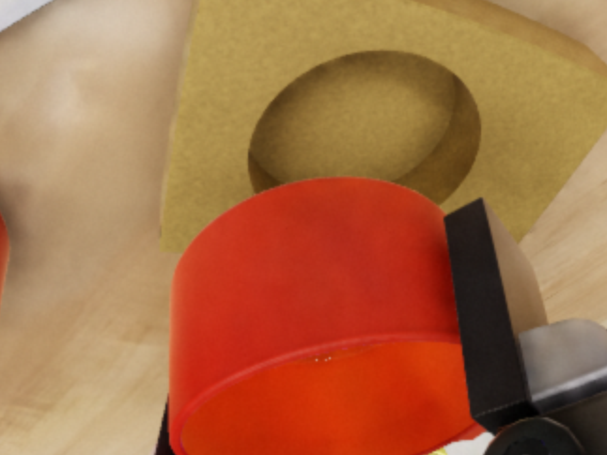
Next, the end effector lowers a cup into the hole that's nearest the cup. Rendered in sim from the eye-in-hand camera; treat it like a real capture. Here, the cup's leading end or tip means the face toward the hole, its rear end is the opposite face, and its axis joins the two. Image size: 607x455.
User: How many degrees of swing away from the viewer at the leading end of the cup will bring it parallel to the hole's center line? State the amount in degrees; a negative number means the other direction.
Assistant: 0
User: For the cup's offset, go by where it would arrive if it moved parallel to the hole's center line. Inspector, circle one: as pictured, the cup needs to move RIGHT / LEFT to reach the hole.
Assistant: Right
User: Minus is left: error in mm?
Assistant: -19.9 mm
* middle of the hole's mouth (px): (369, 156)
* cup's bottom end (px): (318, 282)
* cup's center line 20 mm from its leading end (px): (336, 364)
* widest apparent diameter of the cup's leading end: 285 px
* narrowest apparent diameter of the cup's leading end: 178 px
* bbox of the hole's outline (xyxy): [248, 50, 481, 238]
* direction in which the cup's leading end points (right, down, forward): [-0.17, -0.82, 0.55]
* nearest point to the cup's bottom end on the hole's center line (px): (411, 269)
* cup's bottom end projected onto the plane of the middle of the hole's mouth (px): (291, 165)
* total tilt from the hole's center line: 0 degrees
